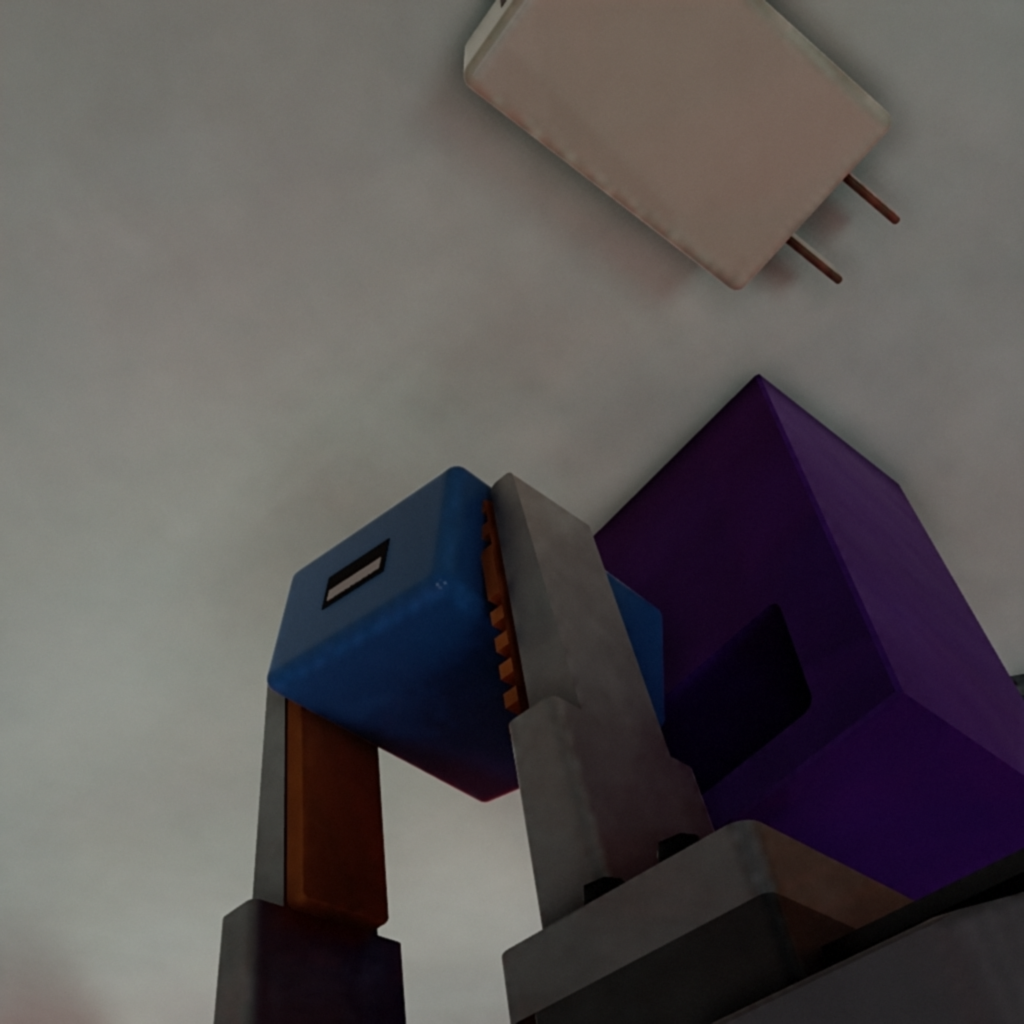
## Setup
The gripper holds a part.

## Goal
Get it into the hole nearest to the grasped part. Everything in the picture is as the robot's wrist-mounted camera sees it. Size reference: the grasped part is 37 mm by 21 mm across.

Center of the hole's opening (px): [698, 728]
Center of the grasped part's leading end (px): [578, 714]
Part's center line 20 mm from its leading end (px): [484, 655]
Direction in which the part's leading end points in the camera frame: [0.71, 0.51, 0.49]
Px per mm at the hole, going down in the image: 6.8
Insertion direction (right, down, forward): [0.78, 0.51, 0.36]
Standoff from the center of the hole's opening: 12 mm
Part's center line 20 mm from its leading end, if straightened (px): [474, 653]
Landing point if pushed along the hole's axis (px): [638, 749]

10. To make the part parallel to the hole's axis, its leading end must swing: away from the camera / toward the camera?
Toward

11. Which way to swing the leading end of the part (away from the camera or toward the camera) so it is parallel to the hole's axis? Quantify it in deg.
9° toward

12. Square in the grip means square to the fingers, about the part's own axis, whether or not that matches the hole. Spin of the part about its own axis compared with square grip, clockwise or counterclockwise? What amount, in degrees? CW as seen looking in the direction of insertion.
11° clockwise

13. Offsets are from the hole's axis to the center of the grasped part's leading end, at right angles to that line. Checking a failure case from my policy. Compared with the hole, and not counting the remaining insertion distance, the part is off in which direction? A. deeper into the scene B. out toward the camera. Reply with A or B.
A

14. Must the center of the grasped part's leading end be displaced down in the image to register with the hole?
No

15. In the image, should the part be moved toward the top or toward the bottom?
Top

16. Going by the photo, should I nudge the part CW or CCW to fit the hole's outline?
Nudge it 14° CCW.
